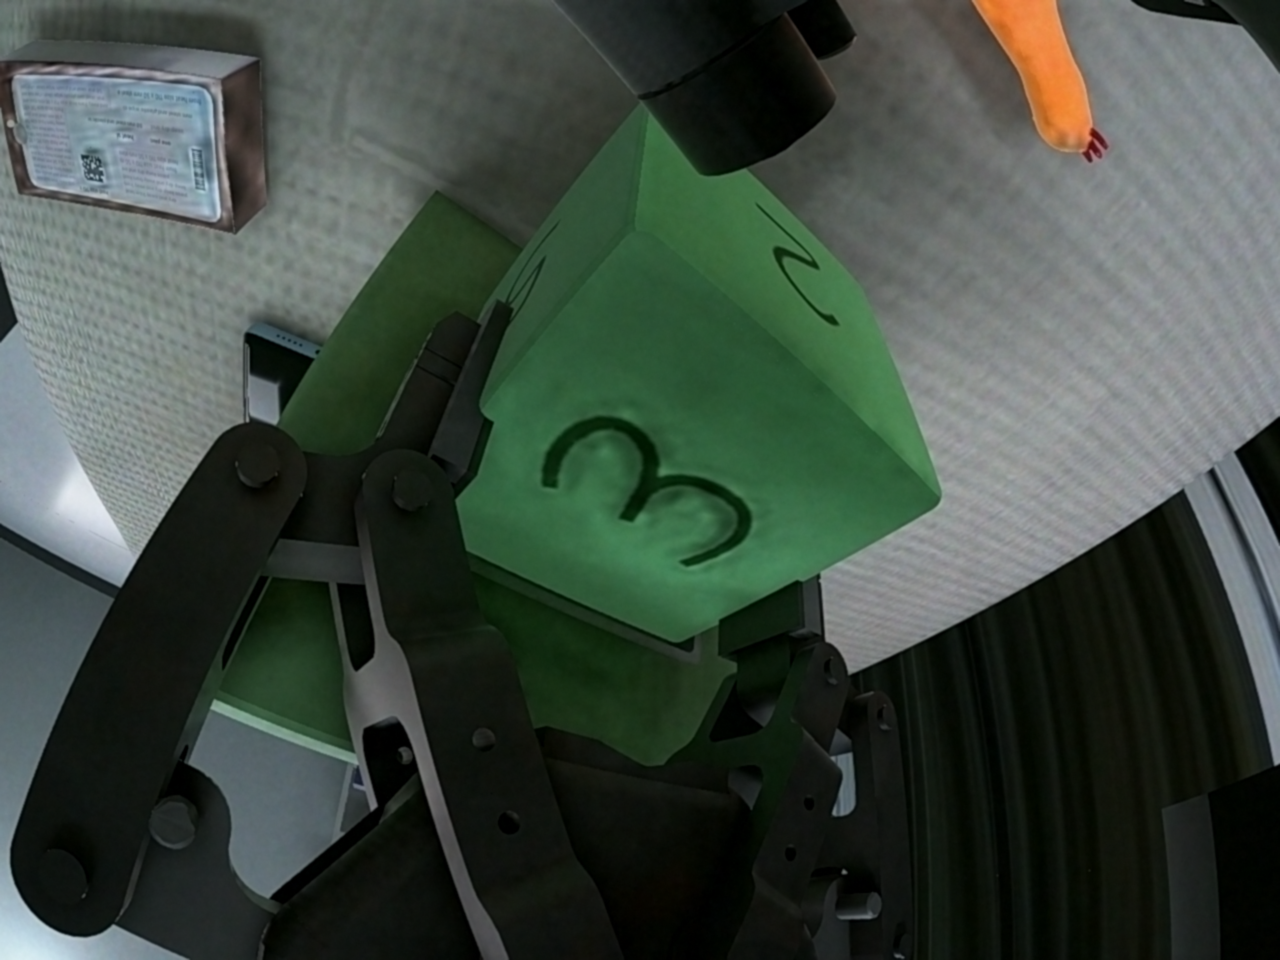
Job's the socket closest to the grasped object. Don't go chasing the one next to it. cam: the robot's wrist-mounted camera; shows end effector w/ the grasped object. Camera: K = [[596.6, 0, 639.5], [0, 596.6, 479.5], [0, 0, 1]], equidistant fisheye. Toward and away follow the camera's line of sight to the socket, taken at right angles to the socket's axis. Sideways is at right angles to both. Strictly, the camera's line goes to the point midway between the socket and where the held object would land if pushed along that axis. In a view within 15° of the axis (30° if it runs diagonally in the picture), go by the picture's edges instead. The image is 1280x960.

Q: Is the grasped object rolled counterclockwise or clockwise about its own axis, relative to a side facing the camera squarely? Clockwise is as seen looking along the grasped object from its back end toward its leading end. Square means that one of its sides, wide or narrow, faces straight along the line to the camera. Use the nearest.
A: Counterclockwise
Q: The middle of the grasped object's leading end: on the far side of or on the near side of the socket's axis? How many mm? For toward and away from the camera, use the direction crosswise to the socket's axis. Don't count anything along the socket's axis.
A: 8.7 mm to the near side
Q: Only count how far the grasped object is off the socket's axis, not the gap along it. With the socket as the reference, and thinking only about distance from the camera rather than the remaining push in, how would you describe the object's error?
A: Closer to the camera than the target
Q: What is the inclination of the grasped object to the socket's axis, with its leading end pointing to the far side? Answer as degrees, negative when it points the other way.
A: -1
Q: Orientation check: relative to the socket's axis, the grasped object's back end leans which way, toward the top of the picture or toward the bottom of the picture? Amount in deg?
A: 3° up
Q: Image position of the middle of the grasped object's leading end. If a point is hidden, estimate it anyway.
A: (571, 469)
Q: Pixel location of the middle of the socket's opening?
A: (598, 481)
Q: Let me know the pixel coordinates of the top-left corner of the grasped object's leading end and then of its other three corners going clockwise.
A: (482, 309), (678, 437), (675, 646), (398, 522)
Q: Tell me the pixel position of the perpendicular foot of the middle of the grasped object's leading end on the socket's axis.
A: (605, 477)
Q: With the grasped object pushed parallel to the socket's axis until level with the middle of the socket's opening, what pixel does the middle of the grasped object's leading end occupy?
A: (564, 474)
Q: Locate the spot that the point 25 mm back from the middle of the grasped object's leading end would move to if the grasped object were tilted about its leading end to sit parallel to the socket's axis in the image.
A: (641, 419)
